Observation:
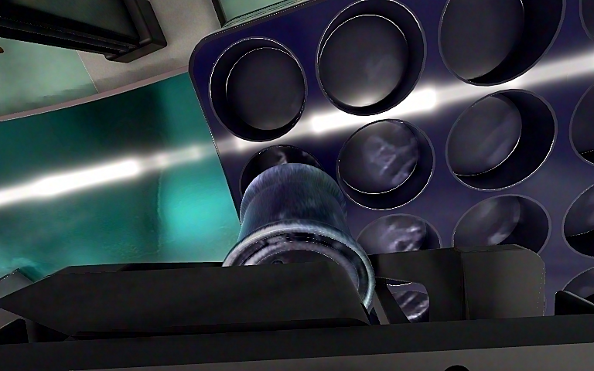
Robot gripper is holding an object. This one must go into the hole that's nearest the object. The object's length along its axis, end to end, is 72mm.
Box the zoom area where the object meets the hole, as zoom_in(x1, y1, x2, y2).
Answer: zoom_in(150, 50, 380, 280)
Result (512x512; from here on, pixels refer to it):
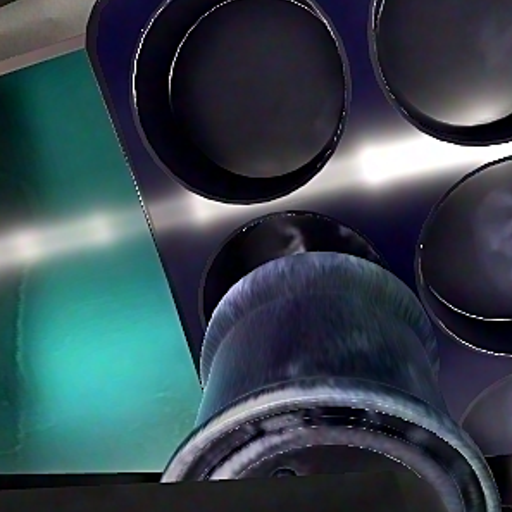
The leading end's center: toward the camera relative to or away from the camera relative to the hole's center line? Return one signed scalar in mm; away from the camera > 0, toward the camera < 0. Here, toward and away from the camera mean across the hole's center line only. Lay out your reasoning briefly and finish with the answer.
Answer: Leading end at (319, 354), hole at (297, 308)
Gap along the axis ≈ 41.9 mm
Pushed straight in, it lands at (331, 309)
Its miss has a component of 10.6 px toward the camera
Scale that way ≈ 2.46 px/mm
Offset = 10.6 / 2.46 = 4.3 mm
Answer: -4.3
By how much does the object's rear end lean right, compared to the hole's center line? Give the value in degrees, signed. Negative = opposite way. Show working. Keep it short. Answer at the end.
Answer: Leading end at (319, 354)
50 mm back along its center line: (324, 466)
If it were straight, that would be at (295, 443)
The difference has a component of 34.9 px right
At about 4.25 px/mm, that's 34.9 / 4.25 = 8.2 mm
Its rear end leans asin(8.2 / 50) = 9° that way, so its leading end points left
Answer: 9
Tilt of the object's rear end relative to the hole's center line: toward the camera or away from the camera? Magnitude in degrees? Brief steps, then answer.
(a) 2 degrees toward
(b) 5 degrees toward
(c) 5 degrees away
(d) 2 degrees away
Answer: Leading end at (319, 354)
50 mm back along its center line: (324, 466)
If it were straight, that would be at (295, 443)
The difference has a component of 14.6 px away from the camera
At about 3.63 px/mm, that's 14.6 / 3.63 = 4.0 mm
Its rear end leans asin(4.0 / 50) = 5° that way, so its leading end points toward the camera
Answer: c
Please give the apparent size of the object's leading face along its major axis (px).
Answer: 226 px
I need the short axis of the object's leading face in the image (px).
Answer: 193 px
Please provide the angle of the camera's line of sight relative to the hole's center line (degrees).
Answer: 22 degrees
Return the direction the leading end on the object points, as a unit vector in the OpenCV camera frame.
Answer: [-0.03, -0.45, 0.89]
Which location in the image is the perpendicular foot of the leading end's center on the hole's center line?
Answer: (277, 353)
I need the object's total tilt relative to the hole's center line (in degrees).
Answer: 11 degrees
